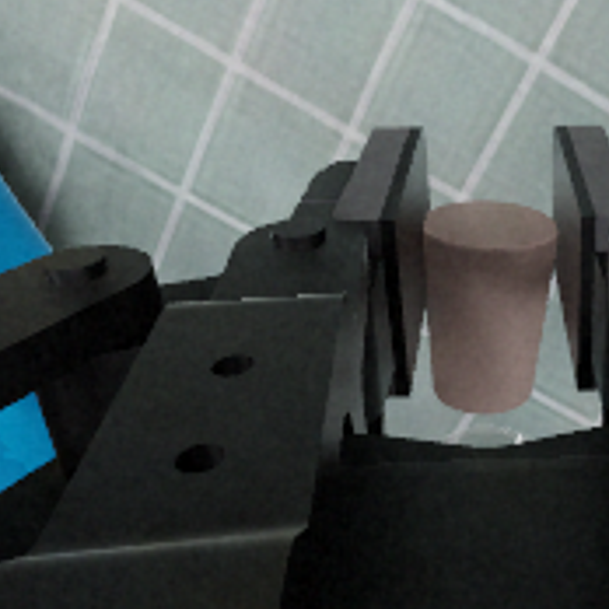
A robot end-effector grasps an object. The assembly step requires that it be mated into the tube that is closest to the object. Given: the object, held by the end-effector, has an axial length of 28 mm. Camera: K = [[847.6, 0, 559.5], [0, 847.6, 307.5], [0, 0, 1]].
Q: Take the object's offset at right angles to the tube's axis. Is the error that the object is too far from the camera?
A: No
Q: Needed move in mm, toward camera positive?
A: -5.4 mm
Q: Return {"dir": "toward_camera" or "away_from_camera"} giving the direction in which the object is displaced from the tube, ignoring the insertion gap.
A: {"dir": "toward_camera"}
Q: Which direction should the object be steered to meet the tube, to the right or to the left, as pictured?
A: It should be steered to the right.
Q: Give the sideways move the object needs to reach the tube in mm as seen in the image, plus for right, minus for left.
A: +3.4 mm
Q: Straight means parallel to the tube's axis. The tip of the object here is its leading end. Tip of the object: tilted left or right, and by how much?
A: Right by 5°
